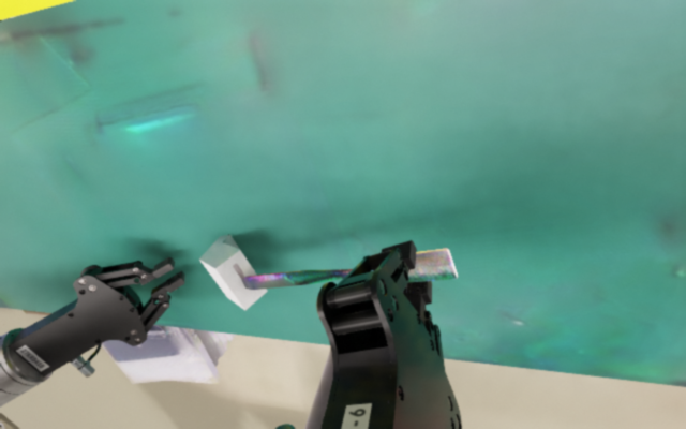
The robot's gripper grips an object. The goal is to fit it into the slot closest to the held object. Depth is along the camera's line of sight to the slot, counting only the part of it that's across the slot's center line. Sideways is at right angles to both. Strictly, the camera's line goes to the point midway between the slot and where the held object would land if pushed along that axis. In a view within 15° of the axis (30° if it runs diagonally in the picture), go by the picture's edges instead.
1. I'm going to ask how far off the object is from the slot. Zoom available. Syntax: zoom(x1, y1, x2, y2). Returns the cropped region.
zoom(190, 230, 300, 340)
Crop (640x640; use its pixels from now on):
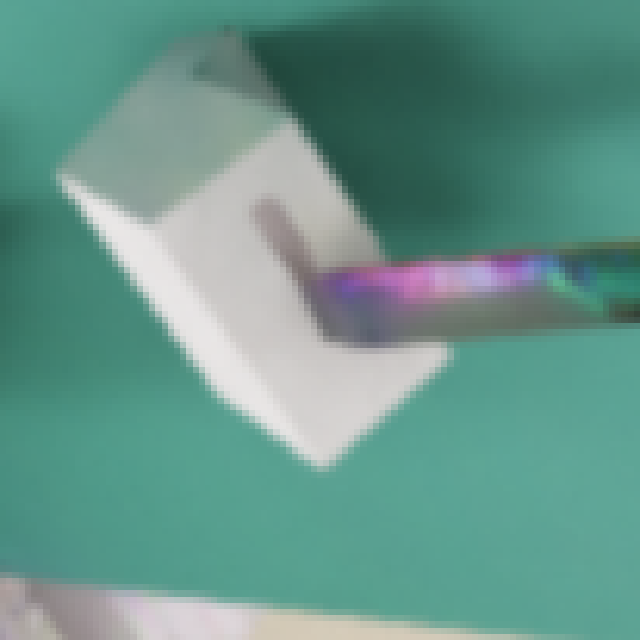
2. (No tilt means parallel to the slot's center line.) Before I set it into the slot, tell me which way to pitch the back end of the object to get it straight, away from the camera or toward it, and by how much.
Toward the camera by 3°
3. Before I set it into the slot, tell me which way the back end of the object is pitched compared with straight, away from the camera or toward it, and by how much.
Away from the camera by 3°
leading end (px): (316,312)
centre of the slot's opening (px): (285,240)
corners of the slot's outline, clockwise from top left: (245,211), (271,191), (324,268), (299,288)
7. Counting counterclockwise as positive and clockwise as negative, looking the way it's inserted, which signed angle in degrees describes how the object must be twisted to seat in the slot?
12°
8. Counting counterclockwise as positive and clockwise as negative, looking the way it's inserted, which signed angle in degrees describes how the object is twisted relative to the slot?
-12°
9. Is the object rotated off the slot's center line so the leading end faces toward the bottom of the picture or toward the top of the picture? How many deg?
20° down
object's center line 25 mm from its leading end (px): (423,301)
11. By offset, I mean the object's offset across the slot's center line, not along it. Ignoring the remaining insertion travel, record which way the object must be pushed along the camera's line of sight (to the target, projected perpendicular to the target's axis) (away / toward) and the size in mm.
Toward, 7.8 mm
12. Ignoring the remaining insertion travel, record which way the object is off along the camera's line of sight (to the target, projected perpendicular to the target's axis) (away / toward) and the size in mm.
Away, 7.8 mm
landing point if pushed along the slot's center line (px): (302,304)
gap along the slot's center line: 5.1 mm
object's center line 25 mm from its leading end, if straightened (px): (389,354)
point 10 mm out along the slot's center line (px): (313,254)
